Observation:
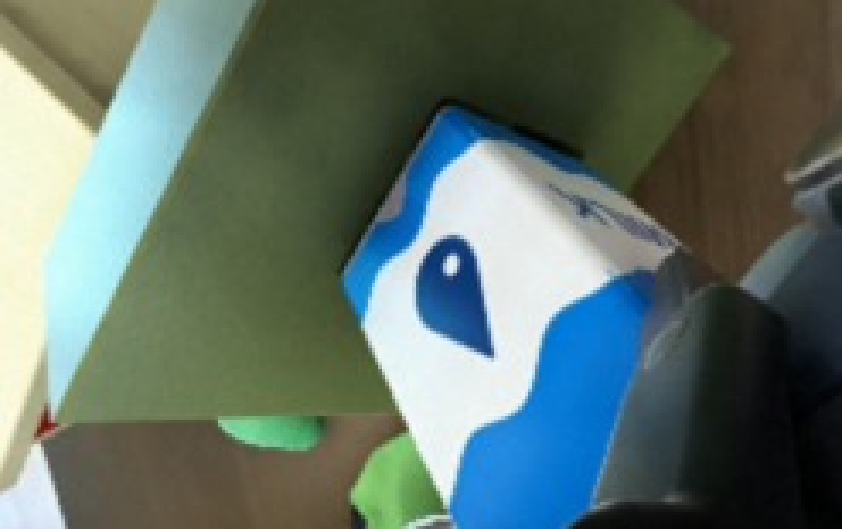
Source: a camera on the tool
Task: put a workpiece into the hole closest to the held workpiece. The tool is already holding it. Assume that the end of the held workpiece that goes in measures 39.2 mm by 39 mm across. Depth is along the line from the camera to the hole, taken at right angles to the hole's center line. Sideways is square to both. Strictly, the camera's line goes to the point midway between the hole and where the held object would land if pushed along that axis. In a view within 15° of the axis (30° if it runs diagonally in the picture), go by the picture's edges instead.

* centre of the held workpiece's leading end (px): [465, 218]
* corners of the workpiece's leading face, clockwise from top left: [438, 100], [582, 164], [486, 309], [333, 278]
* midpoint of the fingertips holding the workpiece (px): [636, 429]
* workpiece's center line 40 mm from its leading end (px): [583, 366]
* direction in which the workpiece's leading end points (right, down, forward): [-0.46, -0.50, 0.73]
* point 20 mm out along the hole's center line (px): [521, 279]
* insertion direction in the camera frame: [-0.48, -0.56, 0.68]
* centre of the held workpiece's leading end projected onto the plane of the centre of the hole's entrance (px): [460, 211]
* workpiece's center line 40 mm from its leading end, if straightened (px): [588, 377]

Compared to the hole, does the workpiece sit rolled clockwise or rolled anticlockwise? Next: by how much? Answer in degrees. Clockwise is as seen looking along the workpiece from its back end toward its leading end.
clockwise, 1°

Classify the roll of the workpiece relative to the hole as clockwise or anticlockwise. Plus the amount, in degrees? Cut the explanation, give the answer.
clockwise, 1°

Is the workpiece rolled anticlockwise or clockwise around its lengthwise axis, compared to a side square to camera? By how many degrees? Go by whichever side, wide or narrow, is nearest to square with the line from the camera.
anticlockwise, 26°

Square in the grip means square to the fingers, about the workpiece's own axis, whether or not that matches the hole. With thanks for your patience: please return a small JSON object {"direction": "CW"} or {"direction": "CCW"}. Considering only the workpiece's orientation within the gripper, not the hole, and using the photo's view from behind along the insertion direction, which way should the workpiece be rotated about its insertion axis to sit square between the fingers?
{"direction": "CW"}

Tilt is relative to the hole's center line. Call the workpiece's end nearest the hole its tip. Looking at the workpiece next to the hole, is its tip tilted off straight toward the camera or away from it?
Its tip is tilted off away from the camera.

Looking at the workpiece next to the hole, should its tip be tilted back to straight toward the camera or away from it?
Its tip should be tilted back toward the camera.
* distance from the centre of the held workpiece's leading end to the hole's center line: 1.8 mm
